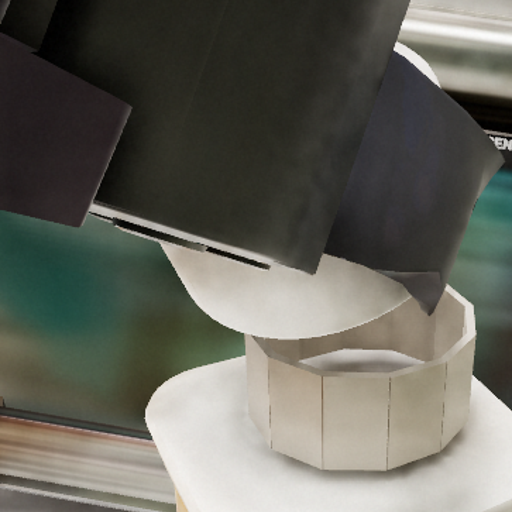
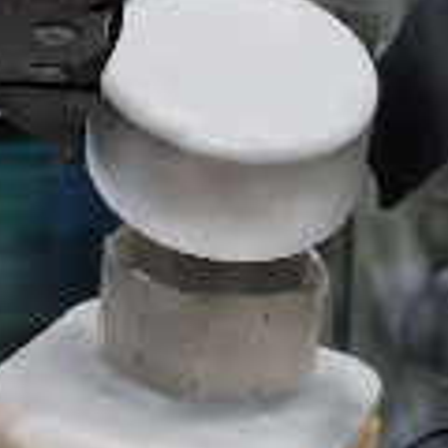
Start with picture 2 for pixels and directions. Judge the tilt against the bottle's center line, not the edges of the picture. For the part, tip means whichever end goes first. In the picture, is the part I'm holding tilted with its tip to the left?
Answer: Yes
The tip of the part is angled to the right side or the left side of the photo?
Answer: It is angled to the left side.
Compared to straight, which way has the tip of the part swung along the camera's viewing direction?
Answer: Away from the camera
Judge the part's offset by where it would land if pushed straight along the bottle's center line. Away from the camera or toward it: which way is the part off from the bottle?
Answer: toward
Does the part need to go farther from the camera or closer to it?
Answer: Farther from the camera, by 7 mm.
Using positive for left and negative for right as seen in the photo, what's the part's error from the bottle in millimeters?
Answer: +1 mm
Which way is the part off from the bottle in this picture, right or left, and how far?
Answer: Left, 1 mm
